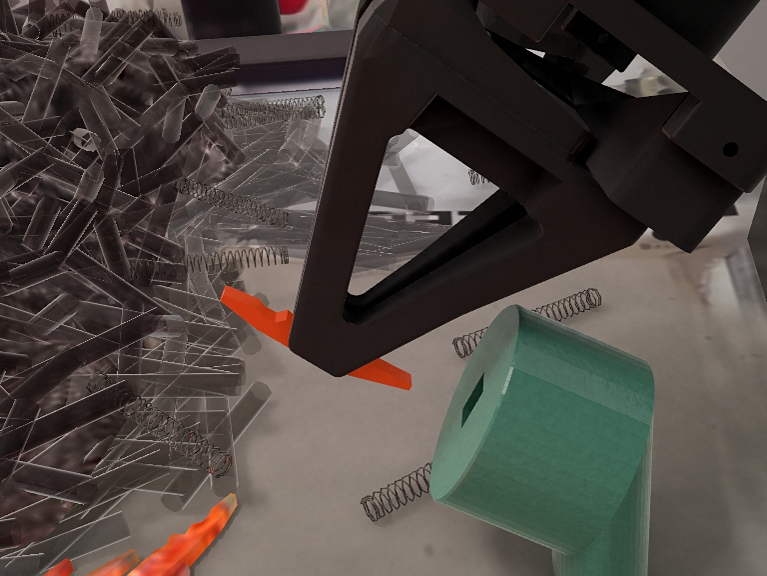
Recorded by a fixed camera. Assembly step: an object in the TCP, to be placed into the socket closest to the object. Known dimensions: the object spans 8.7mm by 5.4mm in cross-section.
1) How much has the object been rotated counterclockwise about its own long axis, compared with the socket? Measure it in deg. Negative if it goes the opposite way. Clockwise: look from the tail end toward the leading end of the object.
+8
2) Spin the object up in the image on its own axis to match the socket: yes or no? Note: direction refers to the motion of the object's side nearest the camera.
No
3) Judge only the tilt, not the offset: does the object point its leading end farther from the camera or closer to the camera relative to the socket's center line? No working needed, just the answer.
Farther
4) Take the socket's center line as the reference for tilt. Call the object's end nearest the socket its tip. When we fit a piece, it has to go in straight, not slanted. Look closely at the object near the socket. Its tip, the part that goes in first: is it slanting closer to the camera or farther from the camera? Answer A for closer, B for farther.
B
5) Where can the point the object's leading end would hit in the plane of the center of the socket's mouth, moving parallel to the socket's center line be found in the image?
(465,406)
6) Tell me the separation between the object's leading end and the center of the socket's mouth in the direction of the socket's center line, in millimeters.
14 mm
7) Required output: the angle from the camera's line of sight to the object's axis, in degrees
74°
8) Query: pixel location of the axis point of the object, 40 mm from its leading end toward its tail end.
(256,306)
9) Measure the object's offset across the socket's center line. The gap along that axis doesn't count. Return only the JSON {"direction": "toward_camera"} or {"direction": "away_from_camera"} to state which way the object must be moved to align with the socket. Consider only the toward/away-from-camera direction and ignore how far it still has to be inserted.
{"direction": "toward_camera"}
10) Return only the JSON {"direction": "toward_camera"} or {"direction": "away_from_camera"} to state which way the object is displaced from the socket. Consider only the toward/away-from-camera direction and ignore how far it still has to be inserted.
{"direction": "away_from_camera"}
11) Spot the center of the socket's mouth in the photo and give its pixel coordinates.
(472,400)
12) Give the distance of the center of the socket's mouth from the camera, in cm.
23.7 cm
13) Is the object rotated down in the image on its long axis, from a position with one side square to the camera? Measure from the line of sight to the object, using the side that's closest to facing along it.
Yes
